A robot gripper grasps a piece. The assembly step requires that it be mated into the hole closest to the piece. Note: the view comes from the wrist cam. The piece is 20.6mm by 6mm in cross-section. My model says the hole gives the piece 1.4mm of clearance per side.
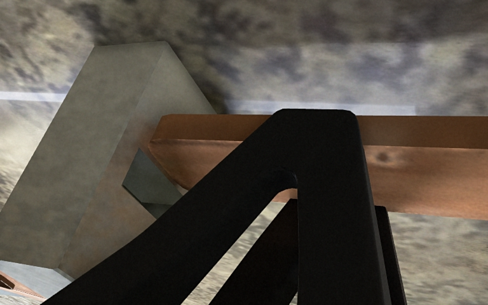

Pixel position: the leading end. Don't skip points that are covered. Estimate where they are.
[168, 155]

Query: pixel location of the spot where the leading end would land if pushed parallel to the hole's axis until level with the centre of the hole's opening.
[167, 155]

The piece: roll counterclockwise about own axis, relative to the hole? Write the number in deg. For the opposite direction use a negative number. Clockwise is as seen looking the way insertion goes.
-1

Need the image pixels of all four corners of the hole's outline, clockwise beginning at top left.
[138, 147], [193, 206], [179, 241], [121, 185]

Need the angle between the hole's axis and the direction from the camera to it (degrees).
53°

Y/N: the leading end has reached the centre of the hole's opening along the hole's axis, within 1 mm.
Yes

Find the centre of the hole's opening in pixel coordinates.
[160, 197]

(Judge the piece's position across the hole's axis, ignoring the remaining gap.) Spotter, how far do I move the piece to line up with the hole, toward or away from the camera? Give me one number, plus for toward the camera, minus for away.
+1.7 mm

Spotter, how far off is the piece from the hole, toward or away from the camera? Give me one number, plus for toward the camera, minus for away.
-1.7 mm

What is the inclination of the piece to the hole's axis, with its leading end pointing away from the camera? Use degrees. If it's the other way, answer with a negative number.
0
